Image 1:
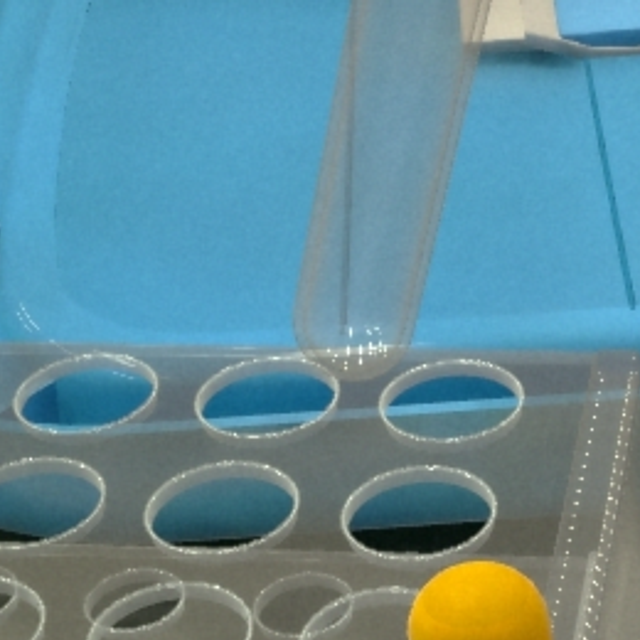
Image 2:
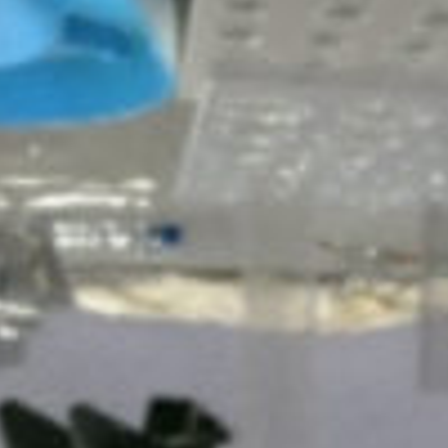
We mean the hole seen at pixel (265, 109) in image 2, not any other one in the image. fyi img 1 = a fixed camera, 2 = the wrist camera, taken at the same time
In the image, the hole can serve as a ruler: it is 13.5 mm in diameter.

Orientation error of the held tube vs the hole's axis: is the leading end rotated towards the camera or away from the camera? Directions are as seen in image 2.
Away
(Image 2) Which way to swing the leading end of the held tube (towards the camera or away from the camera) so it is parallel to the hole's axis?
Towards
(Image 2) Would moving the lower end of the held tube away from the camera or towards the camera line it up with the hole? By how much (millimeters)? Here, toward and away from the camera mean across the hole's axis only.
Towards, 9.9 mm
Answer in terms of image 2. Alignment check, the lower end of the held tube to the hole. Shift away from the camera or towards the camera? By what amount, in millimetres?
Towards, 9.9 mm
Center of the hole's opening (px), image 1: [451, 398]
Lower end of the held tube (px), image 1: [343, 369]
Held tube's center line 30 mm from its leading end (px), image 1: [400, 98]
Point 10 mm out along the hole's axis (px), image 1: [441, 313]
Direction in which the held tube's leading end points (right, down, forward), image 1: [-0.25, 0.77, 0.59]
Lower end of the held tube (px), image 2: [281, 161]
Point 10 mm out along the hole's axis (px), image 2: [263, 176]
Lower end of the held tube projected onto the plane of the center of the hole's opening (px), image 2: [283, 124]
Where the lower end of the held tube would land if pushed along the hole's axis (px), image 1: [350, 419]
